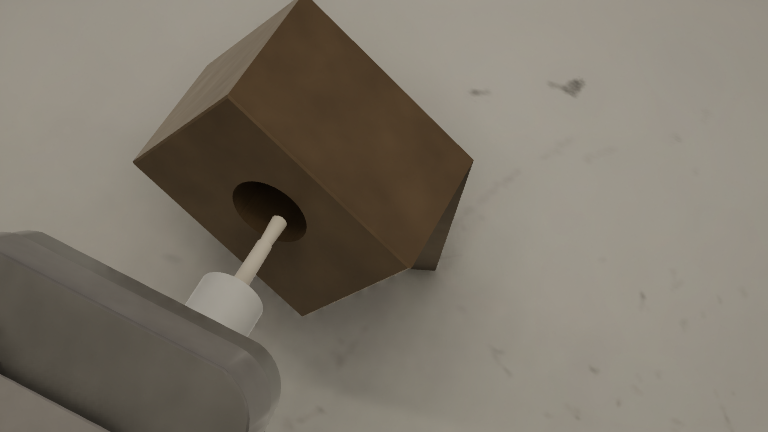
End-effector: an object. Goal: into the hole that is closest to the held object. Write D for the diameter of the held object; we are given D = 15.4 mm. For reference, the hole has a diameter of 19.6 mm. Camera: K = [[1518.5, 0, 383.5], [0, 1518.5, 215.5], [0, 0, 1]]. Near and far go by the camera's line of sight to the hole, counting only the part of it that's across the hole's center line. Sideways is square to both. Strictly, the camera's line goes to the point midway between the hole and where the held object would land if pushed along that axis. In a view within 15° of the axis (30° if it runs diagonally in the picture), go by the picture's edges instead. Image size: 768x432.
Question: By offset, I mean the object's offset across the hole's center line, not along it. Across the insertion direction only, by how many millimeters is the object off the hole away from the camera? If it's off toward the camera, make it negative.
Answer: -3.9 mm
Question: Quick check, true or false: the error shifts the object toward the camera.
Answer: True
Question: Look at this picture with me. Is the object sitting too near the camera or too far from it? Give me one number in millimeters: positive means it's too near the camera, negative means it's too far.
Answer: +3.9 mm
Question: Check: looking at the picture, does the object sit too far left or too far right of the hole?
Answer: Too far right
